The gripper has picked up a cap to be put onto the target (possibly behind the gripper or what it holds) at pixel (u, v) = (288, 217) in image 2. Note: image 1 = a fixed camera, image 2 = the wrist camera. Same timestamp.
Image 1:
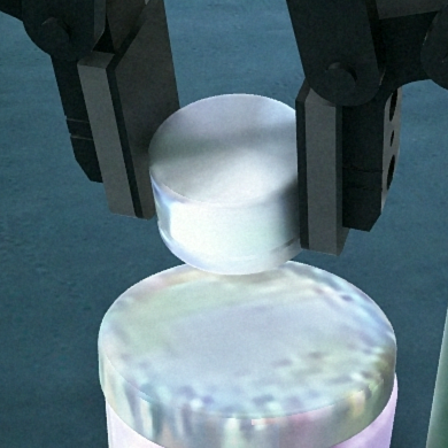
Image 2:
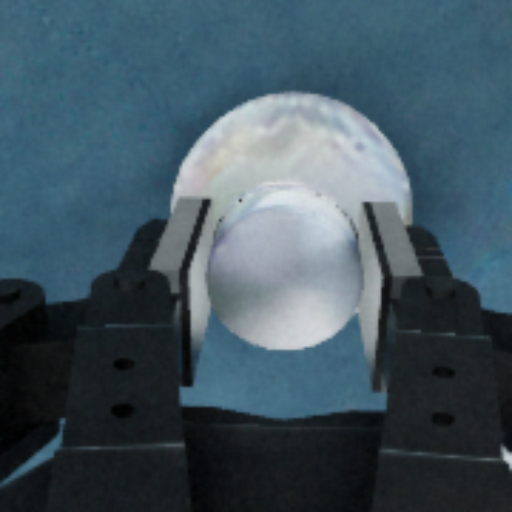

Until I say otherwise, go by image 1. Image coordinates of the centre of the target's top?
(244, 322)

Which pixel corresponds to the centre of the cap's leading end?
(239, 219)

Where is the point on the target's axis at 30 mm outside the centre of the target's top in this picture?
(248, 189)

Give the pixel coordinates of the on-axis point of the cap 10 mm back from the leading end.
(235, 180)

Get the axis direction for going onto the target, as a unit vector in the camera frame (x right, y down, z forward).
[-0.07, 0.88, 0.47]

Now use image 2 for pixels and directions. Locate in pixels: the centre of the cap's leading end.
(286, 245)

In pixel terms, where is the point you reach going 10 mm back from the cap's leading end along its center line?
(285, 264)

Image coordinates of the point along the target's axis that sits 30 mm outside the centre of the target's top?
(288, 227)

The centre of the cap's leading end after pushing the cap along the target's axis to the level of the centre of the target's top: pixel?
(286, 234)

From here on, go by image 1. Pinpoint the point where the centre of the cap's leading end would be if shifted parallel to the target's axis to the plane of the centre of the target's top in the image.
(235, 332)

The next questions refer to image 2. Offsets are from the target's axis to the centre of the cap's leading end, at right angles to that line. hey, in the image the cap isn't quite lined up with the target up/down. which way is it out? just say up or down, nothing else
down

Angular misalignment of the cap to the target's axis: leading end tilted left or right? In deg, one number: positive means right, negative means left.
1

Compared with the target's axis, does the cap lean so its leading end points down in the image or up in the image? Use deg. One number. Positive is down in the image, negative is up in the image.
-16

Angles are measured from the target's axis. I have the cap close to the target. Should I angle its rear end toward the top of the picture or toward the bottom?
Top

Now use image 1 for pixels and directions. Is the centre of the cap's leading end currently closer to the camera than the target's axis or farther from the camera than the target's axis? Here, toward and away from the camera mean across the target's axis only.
closer
